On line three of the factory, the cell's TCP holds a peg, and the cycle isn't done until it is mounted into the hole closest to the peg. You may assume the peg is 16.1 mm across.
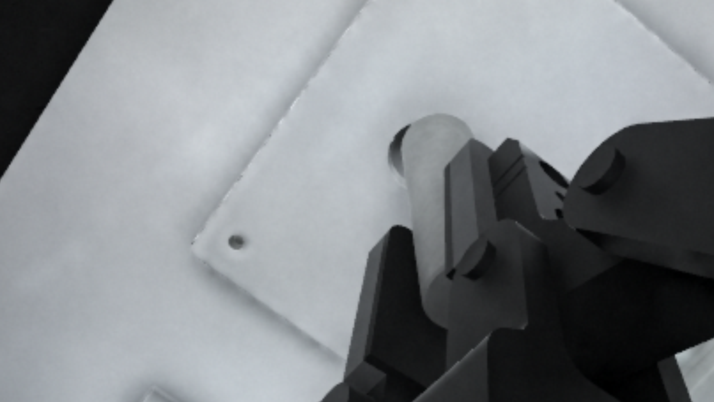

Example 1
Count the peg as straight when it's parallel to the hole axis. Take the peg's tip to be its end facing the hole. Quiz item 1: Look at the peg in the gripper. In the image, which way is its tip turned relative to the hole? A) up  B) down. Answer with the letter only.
A

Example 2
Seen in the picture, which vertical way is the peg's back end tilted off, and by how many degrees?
Down, 18°

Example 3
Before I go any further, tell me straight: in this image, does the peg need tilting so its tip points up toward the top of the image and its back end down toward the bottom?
No

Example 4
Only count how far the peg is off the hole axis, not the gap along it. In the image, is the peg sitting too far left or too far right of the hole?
Right

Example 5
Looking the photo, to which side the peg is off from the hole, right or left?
Right

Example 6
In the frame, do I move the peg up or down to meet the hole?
down

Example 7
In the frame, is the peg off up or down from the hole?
up

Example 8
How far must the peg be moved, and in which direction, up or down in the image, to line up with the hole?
5.3 mm down

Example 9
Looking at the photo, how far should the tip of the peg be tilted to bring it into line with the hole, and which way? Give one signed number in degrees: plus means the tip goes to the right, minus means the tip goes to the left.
7°

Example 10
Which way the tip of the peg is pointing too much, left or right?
It points too much to the left.
